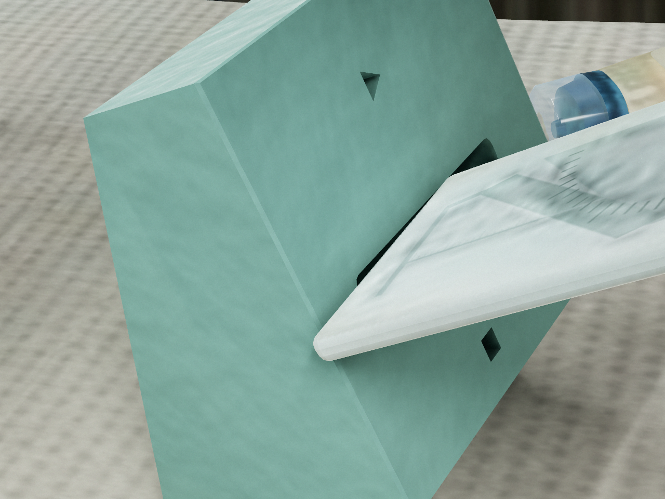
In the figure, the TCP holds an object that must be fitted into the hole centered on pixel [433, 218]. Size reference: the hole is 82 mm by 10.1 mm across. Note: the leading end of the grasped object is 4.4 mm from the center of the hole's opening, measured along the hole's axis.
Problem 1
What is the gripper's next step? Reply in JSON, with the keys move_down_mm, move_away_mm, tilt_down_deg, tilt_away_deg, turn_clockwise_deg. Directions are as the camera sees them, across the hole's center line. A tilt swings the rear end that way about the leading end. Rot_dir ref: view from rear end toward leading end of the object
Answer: {"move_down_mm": -9.6, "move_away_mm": 29.8, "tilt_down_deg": 5, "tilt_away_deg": 3, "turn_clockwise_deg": 2}
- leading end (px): (388, 263)
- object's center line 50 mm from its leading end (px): (548, 214)
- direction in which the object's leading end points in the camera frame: [-0.71, 0.23, 0.67]
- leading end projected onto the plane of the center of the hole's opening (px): (374, 265)
